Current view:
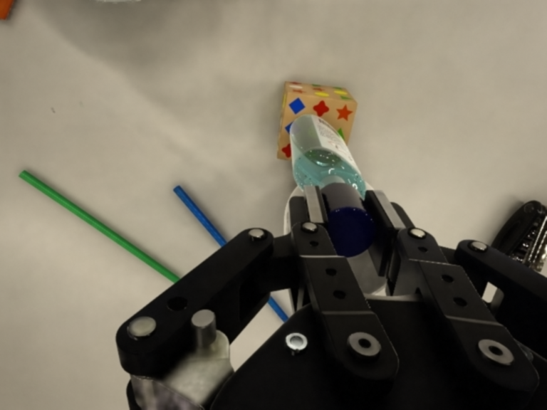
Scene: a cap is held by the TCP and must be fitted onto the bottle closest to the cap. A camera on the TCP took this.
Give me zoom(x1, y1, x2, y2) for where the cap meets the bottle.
zoom(270, 140, 400, 270)
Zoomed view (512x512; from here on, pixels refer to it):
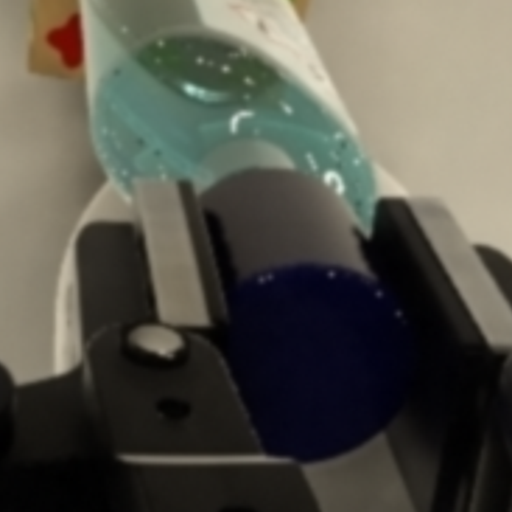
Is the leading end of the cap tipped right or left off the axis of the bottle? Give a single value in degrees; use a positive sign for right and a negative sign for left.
-1
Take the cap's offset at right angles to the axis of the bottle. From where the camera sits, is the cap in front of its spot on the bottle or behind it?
in front
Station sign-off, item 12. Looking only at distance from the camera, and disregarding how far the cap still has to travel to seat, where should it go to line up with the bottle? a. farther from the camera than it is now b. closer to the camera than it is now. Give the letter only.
a
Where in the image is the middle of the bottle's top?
(245, 188)
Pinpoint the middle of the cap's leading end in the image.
(263, 257)
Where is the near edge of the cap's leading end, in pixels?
(236, 171)
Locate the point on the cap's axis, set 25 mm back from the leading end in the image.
(300, 364)
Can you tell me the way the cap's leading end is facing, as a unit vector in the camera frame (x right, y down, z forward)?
[0.00, -0.45, 0.89]
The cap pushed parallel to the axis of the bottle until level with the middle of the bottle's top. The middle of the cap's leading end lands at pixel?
(231, 152)
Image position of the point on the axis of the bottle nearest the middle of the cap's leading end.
(279, 298)
